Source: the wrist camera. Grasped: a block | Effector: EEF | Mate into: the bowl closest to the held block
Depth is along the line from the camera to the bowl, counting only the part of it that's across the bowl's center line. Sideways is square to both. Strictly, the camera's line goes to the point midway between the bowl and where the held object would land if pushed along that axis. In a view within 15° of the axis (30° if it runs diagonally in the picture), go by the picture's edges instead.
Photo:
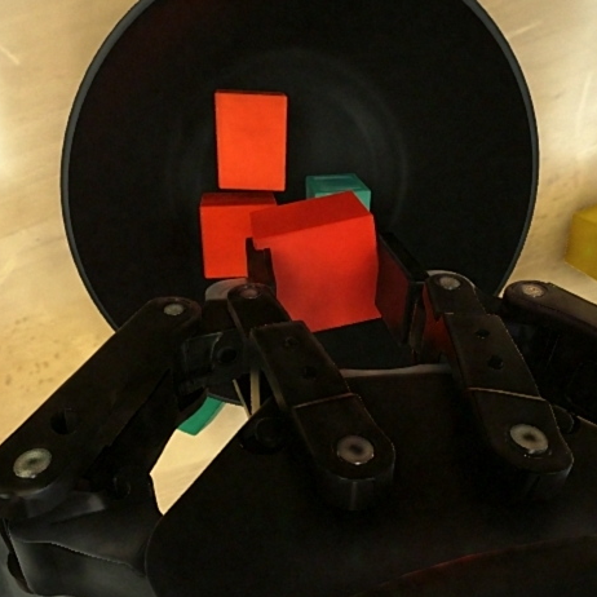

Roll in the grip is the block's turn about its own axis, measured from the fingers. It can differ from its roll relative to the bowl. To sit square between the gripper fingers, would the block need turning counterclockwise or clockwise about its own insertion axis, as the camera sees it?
Clockwise
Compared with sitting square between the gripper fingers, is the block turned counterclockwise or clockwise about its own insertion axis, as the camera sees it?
Counterclockwise
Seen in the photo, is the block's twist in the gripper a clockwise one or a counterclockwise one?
It's a counterclockwise twist.
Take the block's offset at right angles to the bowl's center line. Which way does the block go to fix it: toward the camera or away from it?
Toward the camera, 9 mm.
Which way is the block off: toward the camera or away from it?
Away from the camera, 9 mm.
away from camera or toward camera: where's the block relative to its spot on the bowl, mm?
away from camera, 9 mm
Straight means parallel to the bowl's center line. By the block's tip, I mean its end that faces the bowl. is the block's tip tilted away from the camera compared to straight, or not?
no
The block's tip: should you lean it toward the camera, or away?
away
